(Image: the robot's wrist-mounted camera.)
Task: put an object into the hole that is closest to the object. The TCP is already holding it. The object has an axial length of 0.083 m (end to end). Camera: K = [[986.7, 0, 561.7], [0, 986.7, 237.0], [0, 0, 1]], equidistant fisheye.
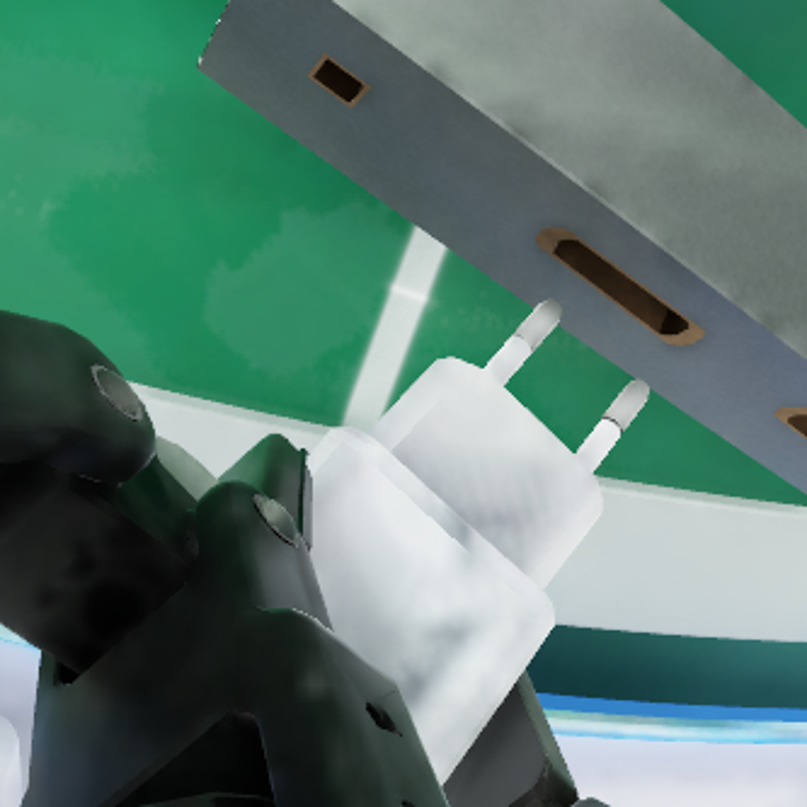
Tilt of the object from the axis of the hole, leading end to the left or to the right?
right
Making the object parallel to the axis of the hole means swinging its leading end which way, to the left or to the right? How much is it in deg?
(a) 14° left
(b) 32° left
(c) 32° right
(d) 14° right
a
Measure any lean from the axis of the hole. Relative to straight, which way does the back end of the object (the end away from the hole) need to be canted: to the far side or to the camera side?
Far side
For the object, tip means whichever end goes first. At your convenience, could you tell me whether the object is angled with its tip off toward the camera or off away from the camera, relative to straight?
Away
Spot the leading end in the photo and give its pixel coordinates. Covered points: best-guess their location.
[600, 344]
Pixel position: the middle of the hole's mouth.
[622, 288]
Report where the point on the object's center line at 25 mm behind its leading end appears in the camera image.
[503, 461]
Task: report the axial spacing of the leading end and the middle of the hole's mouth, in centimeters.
1.03
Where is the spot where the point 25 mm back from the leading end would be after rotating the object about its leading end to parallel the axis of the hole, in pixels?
[537, 487]
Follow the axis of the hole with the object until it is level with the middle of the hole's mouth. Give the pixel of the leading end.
[623, 290]
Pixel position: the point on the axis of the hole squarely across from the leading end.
[598, 342]
